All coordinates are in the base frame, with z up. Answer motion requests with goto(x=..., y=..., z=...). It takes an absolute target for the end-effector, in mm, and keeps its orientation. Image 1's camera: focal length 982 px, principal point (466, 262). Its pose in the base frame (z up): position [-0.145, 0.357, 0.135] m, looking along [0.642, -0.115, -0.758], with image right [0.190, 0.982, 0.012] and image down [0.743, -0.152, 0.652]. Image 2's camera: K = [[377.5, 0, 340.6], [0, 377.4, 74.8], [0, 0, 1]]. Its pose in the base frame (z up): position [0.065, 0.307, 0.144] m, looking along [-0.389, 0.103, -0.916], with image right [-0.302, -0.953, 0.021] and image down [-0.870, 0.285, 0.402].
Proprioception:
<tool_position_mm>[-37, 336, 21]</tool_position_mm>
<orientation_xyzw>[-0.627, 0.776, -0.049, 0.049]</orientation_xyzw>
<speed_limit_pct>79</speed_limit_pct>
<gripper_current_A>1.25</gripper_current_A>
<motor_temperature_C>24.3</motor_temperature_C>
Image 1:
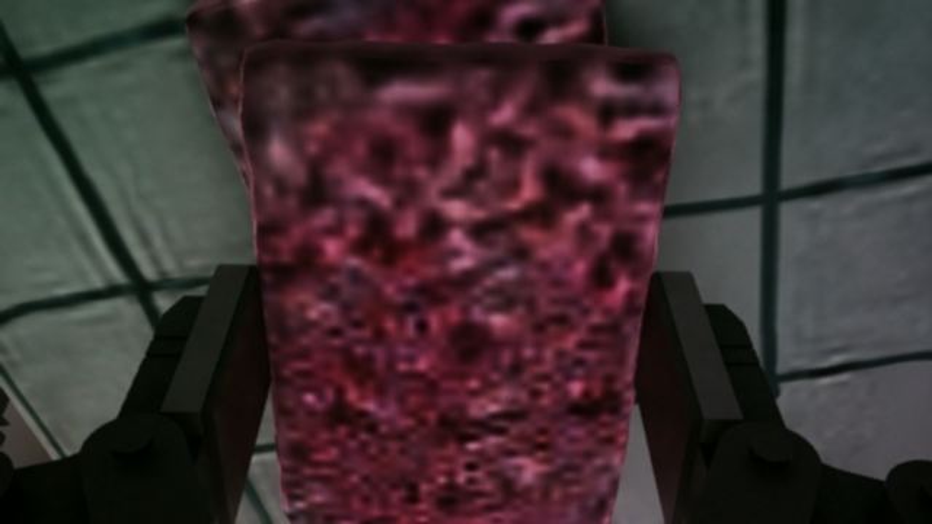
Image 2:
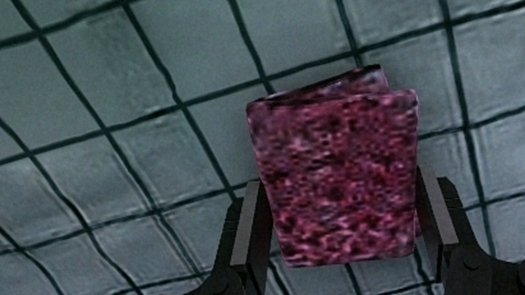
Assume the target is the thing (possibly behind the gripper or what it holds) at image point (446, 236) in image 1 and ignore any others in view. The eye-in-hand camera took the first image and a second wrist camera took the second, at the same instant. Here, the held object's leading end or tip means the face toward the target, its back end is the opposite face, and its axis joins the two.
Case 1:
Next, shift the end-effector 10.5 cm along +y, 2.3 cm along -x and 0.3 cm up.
goto(x=-60, y=441, z=24)
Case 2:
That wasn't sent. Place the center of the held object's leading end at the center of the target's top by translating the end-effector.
goto(x=-43, y=336, z=9)
